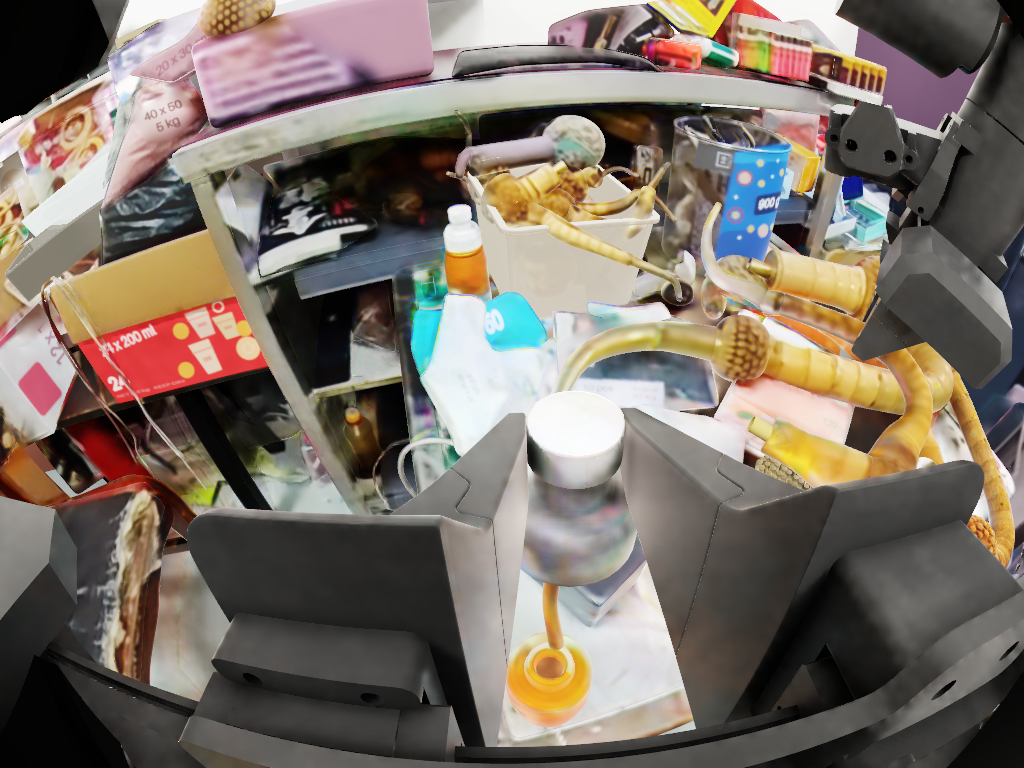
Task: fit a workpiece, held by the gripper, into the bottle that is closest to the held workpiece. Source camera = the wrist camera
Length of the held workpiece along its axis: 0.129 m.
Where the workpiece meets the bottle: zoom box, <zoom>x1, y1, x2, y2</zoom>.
<zoom>510, 590, 620, 700</zoom>
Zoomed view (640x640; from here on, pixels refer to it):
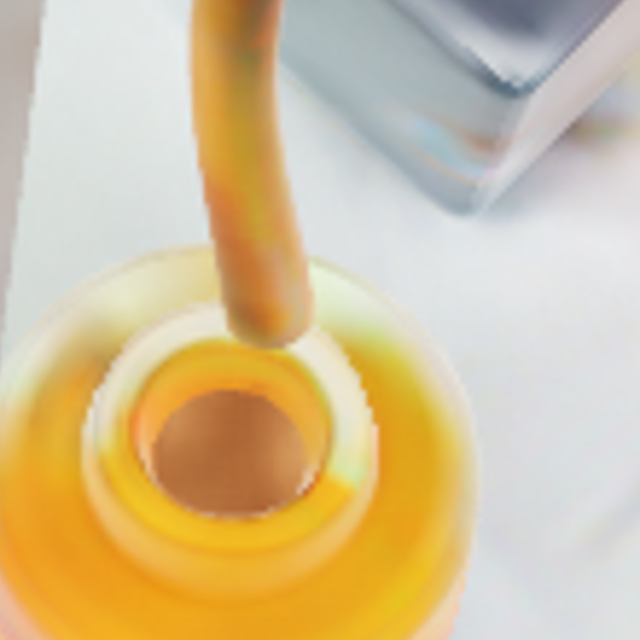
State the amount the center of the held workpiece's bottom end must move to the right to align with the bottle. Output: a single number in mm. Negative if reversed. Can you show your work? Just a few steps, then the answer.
Bottom at (268, 313), bottle at (232, 425)
Gap along the axis ≈ 6.3 mm
Pushed straight in, it lands at (266, 332)
Its miss has a component of 36.9 px to the right
Scale that way ≈ 13.38 px/mm
Offset = 36.9 / 13.38 = 2.8 mm
So: -2.8
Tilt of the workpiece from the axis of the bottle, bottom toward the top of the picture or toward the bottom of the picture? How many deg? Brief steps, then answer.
Bottom at (268, 313)
30 mm back along its center line: (281, 147)
If it were straight, that would be at (282, 206)
The difference has a component of 60.5 px toward the top of the picture
At about 14.36 px/mm, that's 60.5 / 14.36 = 4.2 mm
Its tail end leans asin(4.2 / 30) = 8° that way, so its bottom points toward the bottom of the picture
So: Down, 8°
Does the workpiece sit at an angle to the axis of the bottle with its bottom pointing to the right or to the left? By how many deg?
0°
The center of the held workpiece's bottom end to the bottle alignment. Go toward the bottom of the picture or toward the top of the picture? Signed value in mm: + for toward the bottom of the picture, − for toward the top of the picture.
7.4
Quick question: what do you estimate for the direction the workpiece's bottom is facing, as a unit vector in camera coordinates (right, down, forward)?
[0.05, 0.80, 0.60]
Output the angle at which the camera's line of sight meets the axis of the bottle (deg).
11°
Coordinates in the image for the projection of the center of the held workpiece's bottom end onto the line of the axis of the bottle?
(234, 408)
